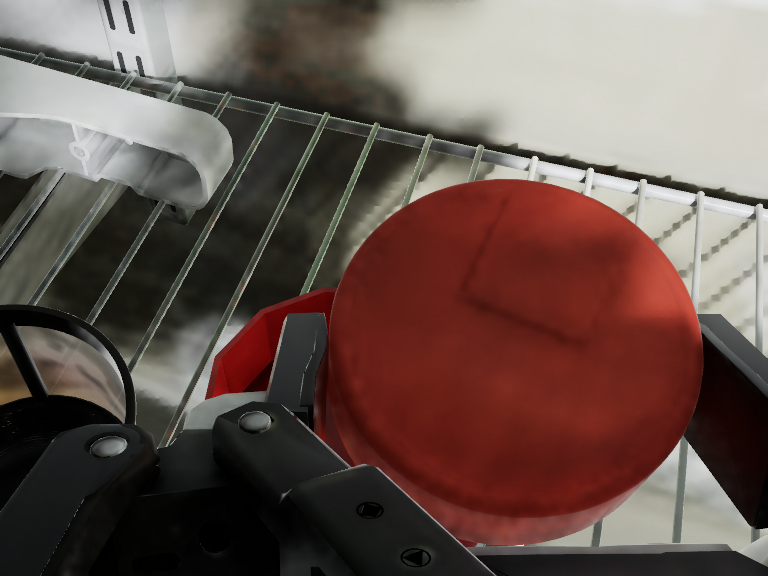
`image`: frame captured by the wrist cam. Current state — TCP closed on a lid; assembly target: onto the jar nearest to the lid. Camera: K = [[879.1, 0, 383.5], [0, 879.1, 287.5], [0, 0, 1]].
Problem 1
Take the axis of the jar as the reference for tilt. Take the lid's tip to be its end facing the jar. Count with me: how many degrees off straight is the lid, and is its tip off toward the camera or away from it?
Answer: 11 degrees, away from the camera.
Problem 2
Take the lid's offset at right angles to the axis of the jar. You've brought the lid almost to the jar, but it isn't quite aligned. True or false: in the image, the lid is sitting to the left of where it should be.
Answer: False
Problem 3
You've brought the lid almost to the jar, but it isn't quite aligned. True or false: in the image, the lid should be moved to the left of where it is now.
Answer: True
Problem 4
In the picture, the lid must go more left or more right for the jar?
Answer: More left
